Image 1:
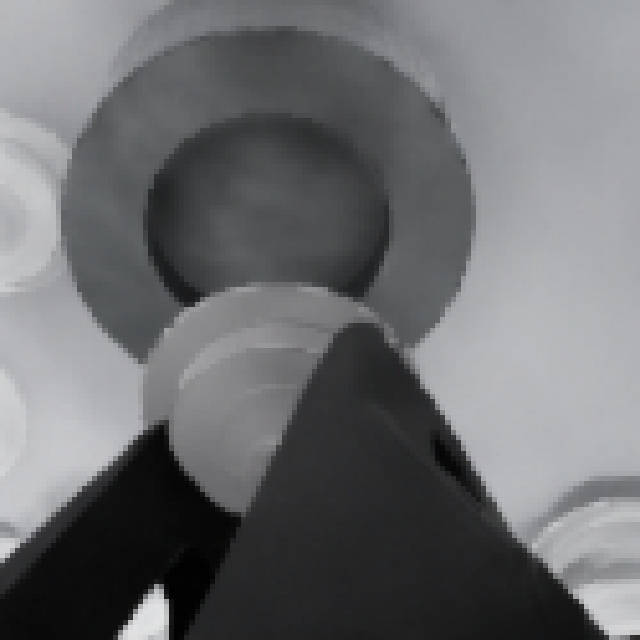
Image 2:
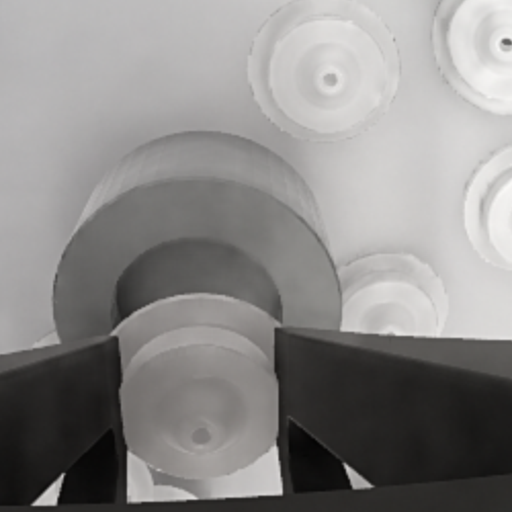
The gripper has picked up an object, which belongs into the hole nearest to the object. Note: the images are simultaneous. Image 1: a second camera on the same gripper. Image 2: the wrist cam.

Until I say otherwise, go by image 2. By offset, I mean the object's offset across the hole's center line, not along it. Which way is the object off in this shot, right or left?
It's off to the right.
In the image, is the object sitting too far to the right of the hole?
Yes
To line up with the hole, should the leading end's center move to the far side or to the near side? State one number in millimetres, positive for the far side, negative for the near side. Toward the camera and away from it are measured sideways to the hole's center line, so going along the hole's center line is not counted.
6.3
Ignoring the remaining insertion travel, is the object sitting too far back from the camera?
No.
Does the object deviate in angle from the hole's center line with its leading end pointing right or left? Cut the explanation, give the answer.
left
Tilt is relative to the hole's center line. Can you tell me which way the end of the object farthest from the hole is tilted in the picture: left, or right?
Right
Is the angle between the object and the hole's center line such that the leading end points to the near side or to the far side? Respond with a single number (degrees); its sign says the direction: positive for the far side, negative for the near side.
1
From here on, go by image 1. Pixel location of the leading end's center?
[281, 399]
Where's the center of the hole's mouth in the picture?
[267, 228]
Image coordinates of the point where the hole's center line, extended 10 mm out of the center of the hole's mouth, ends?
[267, 262]
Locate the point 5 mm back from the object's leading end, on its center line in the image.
[279, 425]
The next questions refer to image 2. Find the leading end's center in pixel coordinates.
[199, 384]
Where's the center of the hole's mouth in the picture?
[196, 317]
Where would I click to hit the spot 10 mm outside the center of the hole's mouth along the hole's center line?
[193, 347]
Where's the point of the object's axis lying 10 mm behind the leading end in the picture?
[200, 428]
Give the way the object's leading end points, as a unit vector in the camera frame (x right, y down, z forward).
[-0.03, -0.48, 0.88]
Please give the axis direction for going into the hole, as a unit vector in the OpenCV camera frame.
[0.03, -0.48, 0.87]
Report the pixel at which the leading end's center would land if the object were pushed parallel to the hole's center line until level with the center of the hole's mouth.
[207, 285]
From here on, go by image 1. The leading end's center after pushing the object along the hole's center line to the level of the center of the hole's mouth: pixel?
[279, 275]
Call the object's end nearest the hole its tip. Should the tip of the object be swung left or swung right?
It should be swung left.
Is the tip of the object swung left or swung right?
It's swung right.
